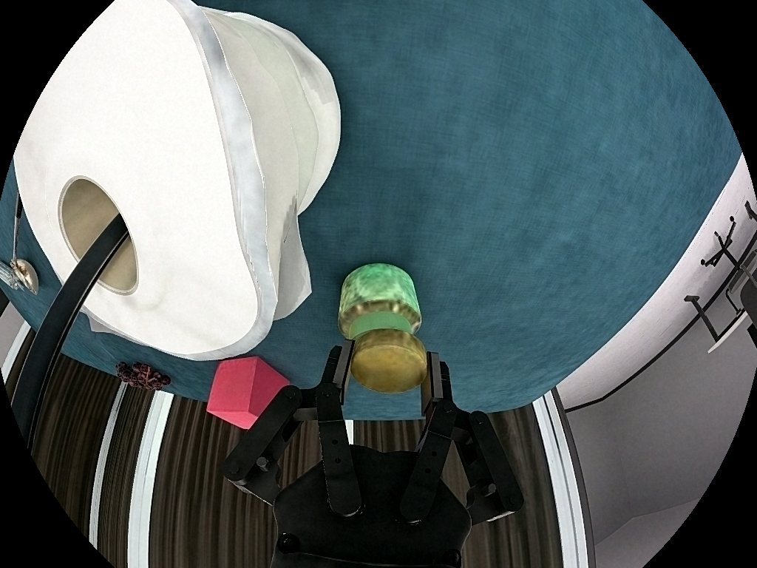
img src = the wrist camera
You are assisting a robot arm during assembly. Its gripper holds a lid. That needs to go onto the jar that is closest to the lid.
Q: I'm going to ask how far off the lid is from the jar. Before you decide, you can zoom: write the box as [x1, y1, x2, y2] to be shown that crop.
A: [330, 280, 460, 410]
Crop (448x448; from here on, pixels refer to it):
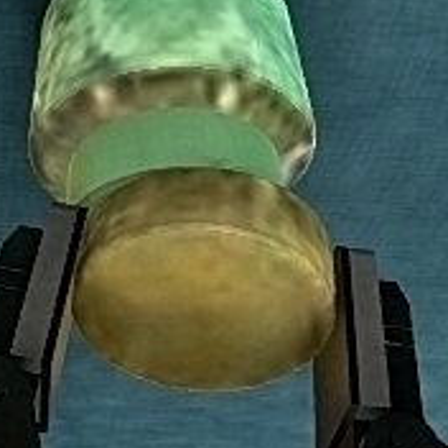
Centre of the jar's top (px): [177, 230]
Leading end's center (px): [206, 258]
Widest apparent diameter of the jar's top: 221 px
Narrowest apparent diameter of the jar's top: 115 px
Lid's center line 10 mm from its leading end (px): [203, 299]
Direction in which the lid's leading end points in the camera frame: [0.10, -0.54, 0.83]
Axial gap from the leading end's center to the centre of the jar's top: 6 mm
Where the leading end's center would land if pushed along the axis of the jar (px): [204, 230]

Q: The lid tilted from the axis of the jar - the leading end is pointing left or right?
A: Right

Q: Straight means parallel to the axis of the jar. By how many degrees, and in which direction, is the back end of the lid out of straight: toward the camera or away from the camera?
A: 13°, toward the camera

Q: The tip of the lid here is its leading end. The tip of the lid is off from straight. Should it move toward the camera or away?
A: toward

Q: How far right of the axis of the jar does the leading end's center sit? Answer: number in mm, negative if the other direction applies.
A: 5
